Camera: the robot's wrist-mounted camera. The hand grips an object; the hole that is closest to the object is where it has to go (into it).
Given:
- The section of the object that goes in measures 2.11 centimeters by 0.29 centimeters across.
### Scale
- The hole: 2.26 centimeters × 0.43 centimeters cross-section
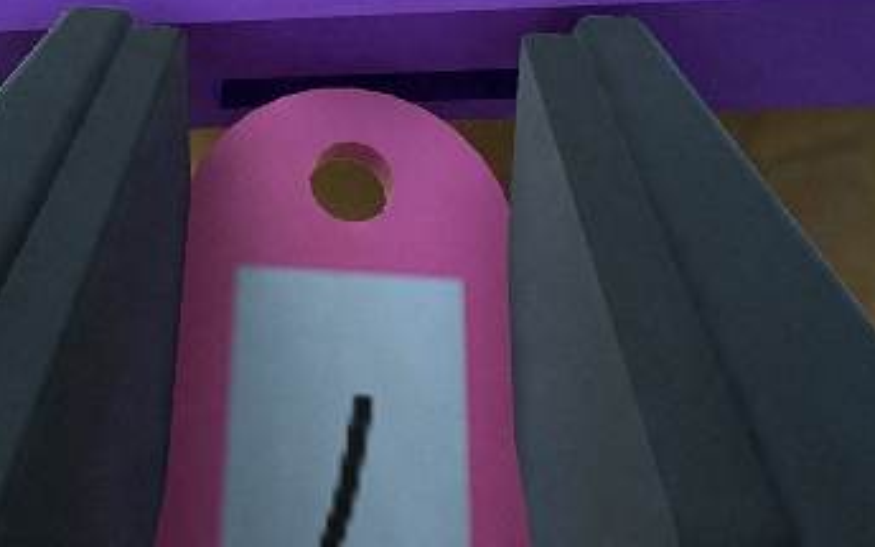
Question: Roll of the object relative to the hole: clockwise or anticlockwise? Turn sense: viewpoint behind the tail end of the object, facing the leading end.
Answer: Clockwise

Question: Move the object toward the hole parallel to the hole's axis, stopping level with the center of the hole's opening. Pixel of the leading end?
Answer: [351, 75]

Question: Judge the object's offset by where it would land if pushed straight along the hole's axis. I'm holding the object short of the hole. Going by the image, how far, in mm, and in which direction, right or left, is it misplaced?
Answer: 2 mm, left

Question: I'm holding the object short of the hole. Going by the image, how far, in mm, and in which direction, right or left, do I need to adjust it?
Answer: 2 mm, right

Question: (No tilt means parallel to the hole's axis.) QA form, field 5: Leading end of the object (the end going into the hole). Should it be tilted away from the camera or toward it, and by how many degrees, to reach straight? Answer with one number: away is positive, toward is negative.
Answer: 1.7°

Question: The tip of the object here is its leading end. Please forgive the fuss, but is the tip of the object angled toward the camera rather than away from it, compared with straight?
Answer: Yes

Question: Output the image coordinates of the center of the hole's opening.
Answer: [376, 88]

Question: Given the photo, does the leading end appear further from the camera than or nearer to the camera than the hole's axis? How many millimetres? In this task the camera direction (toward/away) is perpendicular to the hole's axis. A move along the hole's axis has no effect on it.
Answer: 2 mm nearer

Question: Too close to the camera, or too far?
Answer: Too close.

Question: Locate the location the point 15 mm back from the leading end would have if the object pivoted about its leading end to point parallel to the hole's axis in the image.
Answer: [343, 320]

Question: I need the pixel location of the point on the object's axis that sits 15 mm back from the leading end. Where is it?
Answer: [346, 322]

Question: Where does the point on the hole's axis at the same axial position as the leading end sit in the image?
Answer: [375, 110]

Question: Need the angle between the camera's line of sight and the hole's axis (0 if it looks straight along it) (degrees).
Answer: 62.5

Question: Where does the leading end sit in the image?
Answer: [350, 97]

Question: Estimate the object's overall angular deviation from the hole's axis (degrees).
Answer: 1.8
